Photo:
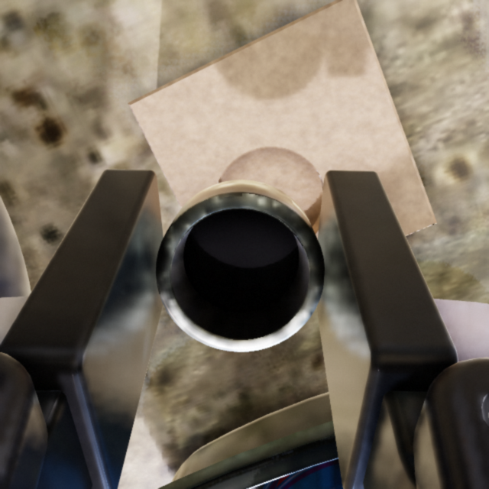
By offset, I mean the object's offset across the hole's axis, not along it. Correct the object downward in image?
No
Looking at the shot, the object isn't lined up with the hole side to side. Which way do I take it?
Right
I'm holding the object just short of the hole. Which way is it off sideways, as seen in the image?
Left.
